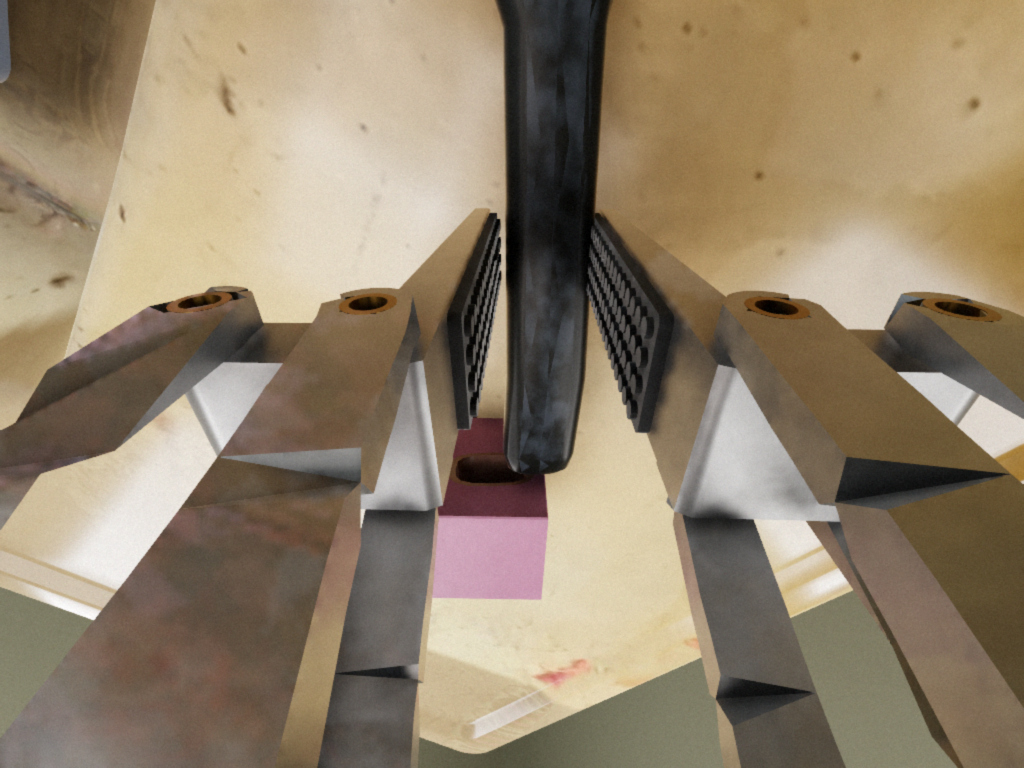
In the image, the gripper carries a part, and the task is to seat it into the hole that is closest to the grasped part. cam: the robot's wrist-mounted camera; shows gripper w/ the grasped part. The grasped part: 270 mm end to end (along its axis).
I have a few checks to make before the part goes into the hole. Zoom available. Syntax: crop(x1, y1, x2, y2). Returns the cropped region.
crop(380, 170, 720, 510)
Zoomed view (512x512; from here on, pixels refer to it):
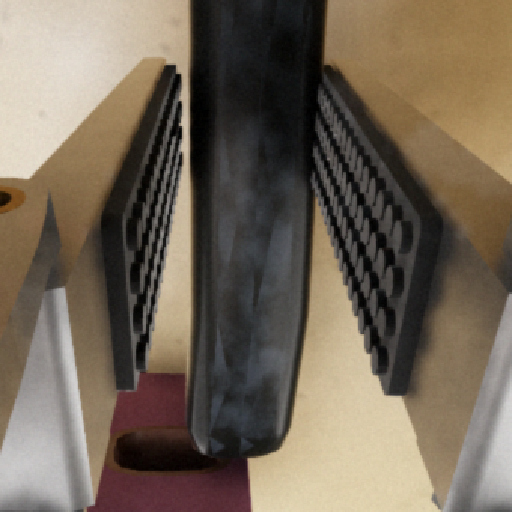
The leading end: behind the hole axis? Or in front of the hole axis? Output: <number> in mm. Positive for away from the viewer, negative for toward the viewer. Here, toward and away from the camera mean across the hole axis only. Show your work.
Leading end at (236, 448), hole at (167, 449)
Gap along the axis ≈ 1.6 mm
Pushed straight in, it lands at (236, 452)
Its miss has a component of 1.4 px toward the viewer
Scale that way ≈ 2.75 px/mm
Offset = 1.4 / 2.75 = 0.5 mm
So: -0.5
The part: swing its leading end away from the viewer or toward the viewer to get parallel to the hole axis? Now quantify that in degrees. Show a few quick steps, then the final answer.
Leading end at (236, 448)
50 mm back along its center line: (243, 268)
If it were straight, that would be at (247, 269)
The difference has a component of 1.5 px away from the viewer
At about 2.13 px/mm, that's 1.5 / 2.13 = 0.7 mm
Its back end leans asin(0.7 / 50) = 1° that way, so its leading end points toward the viewer
So: away, 1°
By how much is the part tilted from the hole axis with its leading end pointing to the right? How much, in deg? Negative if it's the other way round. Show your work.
Leading end at (236, 448)
50 mm back along its center line: (243, 268)
If it were straight, that would be at (247, 269)
The difference has a component of 4.0 px to the left
At about 4.76 px/mm, that's 4.0 / 4.76 = 0.8 mm
Its back end leans asin(0.8 / 50) = 1° that way, so its leading end points to the right
So: +1
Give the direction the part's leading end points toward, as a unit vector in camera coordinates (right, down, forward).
[0.00, 0.86, 0.51]
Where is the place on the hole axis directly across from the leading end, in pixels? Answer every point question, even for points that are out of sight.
(167, 444)
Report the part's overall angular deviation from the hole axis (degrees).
1°
